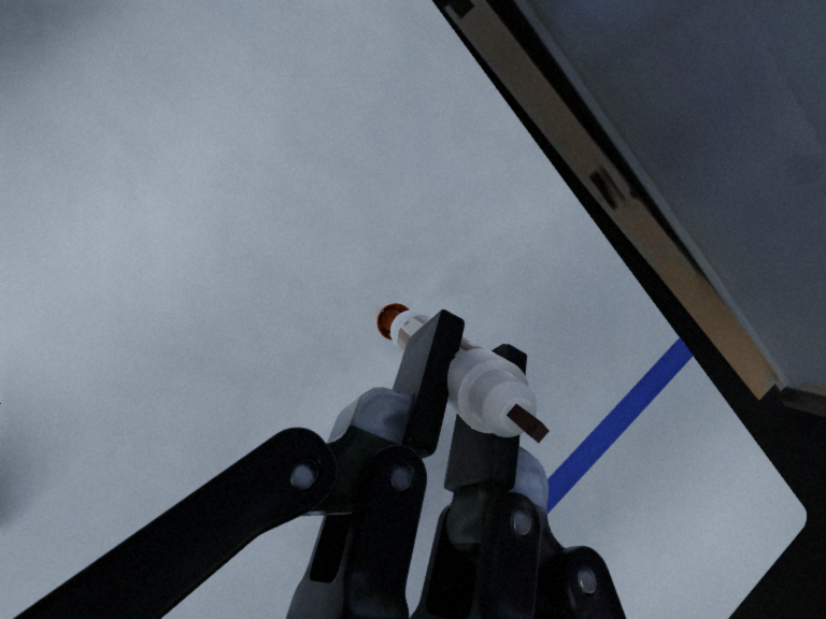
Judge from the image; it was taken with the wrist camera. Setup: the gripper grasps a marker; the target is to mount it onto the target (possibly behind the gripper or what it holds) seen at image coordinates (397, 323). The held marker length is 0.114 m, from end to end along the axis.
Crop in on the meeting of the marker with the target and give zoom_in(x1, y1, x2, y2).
zoom_in(360, 270, 470, 380)
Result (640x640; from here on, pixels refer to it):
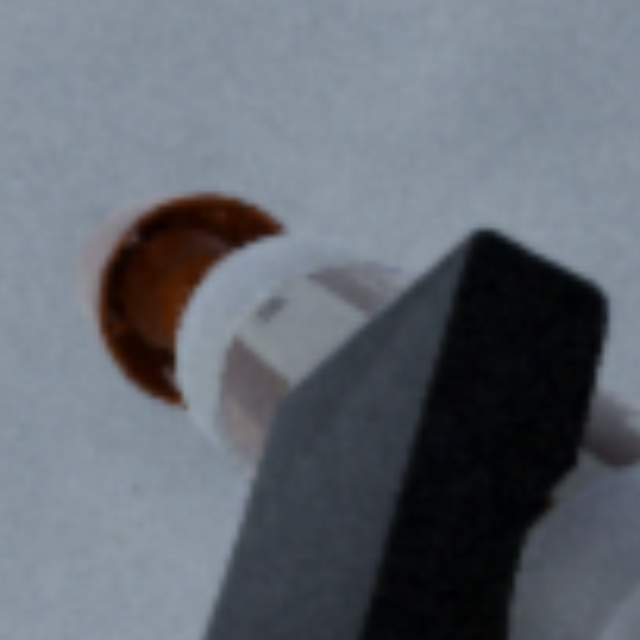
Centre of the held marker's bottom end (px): x=295, y=352
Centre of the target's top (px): x=219, y=309
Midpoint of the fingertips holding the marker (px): x=614, y=435
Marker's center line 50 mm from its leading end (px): x=480, y=496
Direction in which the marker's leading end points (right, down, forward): [-0.21, -0.11, 0.97]
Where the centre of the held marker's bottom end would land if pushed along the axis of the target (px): x=243, y=324
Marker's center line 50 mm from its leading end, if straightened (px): x=506, y=464

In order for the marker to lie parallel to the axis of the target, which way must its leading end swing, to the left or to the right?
Left

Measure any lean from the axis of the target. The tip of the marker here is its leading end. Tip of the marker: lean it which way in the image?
Left

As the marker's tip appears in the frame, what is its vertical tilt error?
Tip tilted up

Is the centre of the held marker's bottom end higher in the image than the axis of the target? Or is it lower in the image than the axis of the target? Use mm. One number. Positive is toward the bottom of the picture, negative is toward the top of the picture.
1.3
